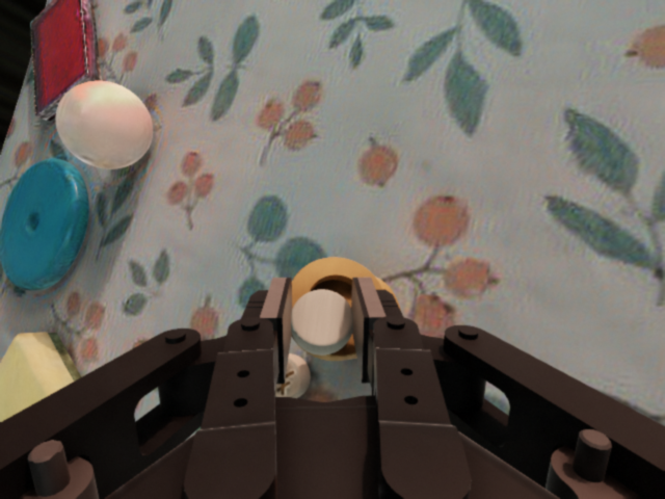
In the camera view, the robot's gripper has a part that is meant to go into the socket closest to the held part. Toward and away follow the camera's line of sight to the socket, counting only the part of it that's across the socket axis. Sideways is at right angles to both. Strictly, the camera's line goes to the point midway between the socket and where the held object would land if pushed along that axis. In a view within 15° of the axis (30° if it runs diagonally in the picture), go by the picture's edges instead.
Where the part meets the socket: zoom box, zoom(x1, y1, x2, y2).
zoom(200, 240, 410, 450)
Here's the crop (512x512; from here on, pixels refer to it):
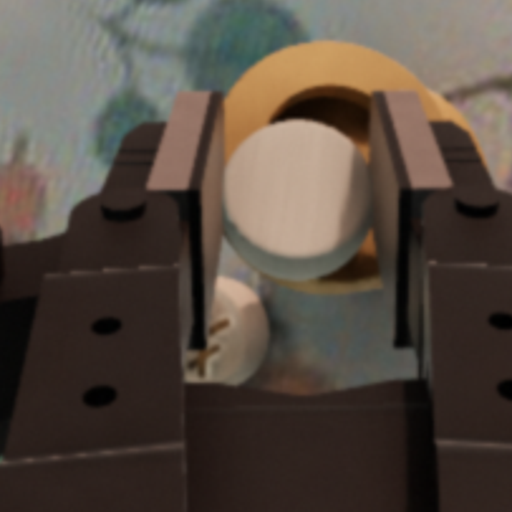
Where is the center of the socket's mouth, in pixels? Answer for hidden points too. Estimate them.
(335, 155)
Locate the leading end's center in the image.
(297, 211)
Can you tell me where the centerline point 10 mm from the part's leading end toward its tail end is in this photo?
(297, 186)
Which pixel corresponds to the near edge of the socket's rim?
(298, 220)
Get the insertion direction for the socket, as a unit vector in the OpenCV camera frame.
[-0.16, 0.40, 0.90]
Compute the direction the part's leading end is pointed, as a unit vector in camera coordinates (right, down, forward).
[-0.02, 0.54, 0.84]
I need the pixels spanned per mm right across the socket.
5.9
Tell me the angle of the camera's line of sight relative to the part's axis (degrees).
22°
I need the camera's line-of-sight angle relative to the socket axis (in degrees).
19°
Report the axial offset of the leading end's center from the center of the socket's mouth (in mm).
4.5 mm
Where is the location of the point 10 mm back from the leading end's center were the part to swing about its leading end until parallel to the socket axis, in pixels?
(306, 195)
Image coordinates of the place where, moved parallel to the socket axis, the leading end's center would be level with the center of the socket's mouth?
(294, 217)
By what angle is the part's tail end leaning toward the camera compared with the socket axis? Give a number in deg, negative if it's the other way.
-4
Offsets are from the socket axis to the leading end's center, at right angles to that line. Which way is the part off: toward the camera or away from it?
Toward the camera, 12.9 mm.
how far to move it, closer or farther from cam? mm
farther, 12.9 mm
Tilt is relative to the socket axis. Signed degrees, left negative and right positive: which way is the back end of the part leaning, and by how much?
-11°
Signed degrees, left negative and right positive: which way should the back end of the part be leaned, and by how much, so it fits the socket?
+11°
